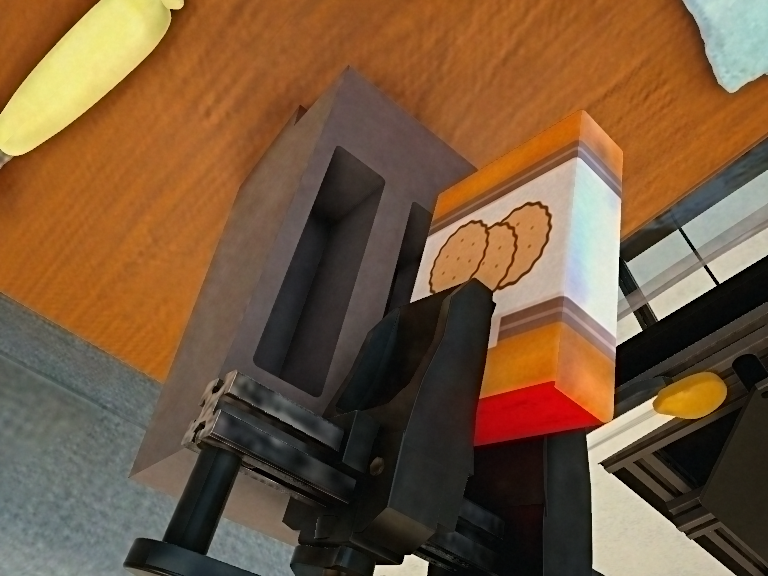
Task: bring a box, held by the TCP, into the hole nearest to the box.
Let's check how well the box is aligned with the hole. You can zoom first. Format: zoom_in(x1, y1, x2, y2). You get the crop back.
zoom_in(210, 126, 660, 576)
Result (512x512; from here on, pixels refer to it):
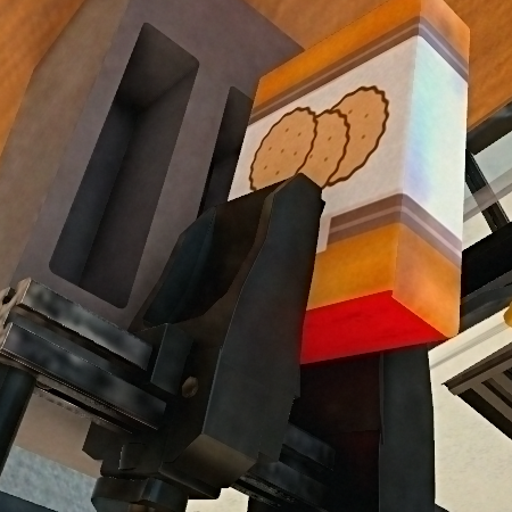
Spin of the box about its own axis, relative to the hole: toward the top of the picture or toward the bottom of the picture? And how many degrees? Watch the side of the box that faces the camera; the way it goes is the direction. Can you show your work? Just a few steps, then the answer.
Across its leading end, its midline runs from (227, 191) to (280, 229)
Matched to the hole, that would run from (227, 191) to (280, 229)
So it's rolled about 0°
Answer: 0°
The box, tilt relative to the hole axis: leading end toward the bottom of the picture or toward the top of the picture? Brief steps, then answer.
Leading end at (254, 210)
30 mm back along its center line: (360, 167)
If it were straight, that would be at (355, 156)
The difference has a component of 11.7 px toward the bottom of the picture
At about 5.13 px/mm, that's 11.7 / 5.13 = 2.3 mm
Its tail end leans asin(2.3 / 30) = 4° that way, so its leading end points toward the top of the picture
Answer: up
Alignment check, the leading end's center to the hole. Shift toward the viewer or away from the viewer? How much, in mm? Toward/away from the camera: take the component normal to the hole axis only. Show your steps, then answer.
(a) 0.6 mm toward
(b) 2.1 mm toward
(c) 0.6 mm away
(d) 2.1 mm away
Leading end at (254, 210), hole at (232, 211)
Gap along the axis ≈ 8.1 mm
Pushed straight in, it lands at (231, 223)
Its miss has a component of 6.1 px toward the viewer
Scale that way ≈ 2.93 px/mm
Offset = 6.1 / 2.93 = 2.1 mm
Answer: d
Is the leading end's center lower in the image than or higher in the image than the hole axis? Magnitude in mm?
lower, 2.4 mm
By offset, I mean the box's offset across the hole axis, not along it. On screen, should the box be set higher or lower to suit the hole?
higher
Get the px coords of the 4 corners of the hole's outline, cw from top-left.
(230, 83), (280, 120), (233, 370), (166, 334)
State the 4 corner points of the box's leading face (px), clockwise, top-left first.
(258, 76), (304, 114), (249, 376), (187, 340)
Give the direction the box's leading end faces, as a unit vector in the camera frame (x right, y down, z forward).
[-0.63, 0.31, 0.71]
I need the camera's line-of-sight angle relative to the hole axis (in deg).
47°
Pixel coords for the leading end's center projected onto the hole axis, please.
(254, 198)
